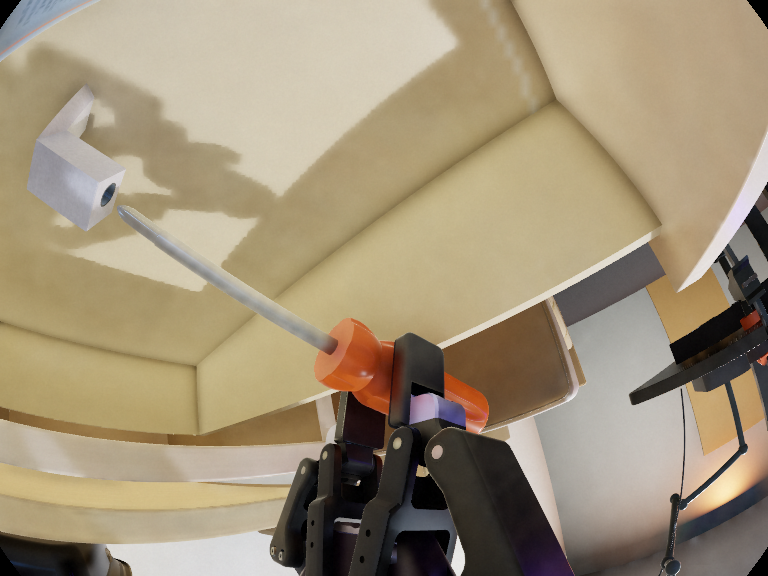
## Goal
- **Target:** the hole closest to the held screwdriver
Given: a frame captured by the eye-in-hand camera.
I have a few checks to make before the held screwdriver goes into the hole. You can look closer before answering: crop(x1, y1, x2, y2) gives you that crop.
crop(70, 160, 190, 280)
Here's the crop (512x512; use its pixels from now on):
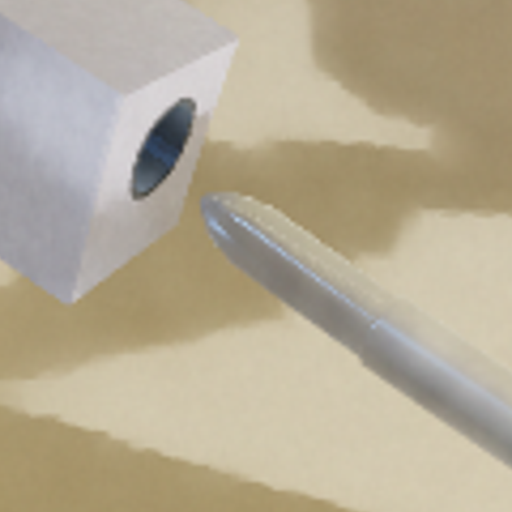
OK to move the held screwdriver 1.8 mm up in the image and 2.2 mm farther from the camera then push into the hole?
Not yet. Tilt the held screwdriver's rear end 4° up in the image and 4° farther from the camera, pivoting on its leading end. Then make that move, and slide it straight in.
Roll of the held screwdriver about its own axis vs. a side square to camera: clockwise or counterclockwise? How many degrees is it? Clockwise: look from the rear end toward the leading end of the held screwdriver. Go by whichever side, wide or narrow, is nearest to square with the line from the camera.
Unclear from this view: probably between 11° counterclockwise and 41° counterclockwise. I'd look again from closer, or from another side.
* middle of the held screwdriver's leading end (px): [203, 198]
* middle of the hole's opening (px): [162, 148]
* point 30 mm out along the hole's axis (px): [419, 308]
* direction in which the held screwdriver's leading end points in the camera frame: [-0.76, -0.52, -0.39]
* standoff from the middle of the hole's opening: 7.2 mm
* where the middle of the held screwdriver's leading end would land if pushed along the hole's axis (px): [145, 161]
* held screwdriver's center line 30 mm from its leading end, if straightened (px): [473, 365]
